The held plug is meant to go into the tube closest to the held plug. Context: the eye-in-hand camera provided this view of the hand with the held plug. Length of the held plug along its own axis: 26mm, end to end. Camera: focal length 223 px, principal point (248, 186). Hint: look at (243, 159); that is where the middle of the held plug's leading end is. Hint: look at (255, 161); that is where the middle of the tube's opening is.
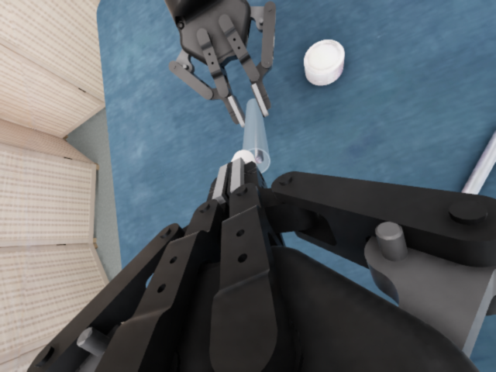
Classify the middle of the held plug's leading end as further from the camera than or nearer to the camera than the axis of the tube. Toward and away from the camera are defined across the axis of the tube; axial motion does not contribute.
nearer
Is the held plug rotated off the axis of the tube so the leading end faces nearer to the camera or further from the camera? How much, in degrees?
further, 1°
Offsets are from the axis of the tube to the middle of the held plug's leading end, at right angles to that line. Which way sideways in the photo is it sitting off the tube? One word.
left
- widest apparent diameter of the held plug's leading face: 22 px
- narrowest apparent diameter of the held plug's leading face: 20 px
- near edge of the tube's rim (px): (256, 149)
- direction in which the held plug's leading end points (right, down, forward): [0.01, -0.49, 0.87]
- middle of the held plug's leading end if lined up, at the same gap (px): (255, 162)
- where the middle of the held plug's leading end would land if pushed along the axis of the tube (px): (243, 158)
